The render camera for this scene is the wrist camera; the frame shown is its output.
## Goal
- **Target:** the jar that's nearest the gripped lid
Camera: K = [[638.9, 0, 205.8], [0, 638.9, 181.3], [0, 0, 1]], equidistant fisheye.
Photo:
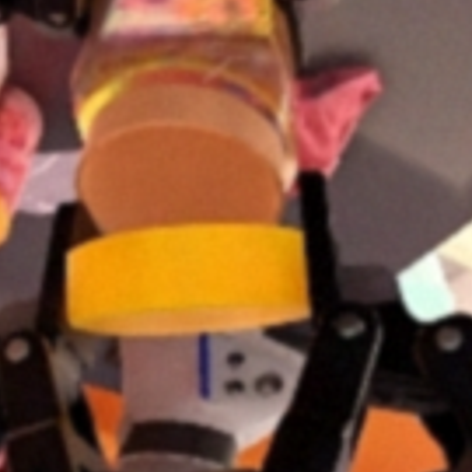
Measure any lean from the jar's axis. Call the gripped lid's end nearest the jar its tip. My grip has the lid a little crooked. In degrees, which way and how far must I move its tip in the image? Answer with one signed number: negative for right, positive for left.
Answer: -10°
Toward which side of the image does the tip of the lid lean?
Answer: Left
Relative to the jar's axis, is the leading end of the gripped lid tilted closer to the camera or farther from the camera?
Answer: Closer
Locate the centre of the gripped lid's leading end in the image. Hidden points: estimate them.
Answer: (192, 256)
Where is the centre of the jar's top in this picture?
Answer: (178, 199)
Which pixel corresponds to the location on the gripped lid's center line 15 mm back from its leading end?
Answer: (196, 319)
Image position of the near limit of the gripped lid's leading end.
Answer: (209, 224)
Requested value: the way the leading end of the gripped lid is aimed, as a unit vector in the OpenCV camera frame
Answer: [-0.07, -0.95, 0.31]
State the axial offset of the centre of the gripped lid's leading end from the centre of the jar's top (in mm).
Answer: 17.4 mm
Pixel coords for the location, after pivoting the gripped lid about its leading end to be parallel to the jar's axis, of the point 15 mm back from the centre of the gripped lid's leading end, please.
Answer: (186, 310)
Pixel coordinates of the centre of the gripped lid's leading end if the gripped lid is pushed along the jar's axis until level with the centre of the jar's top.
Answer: (198, 199)
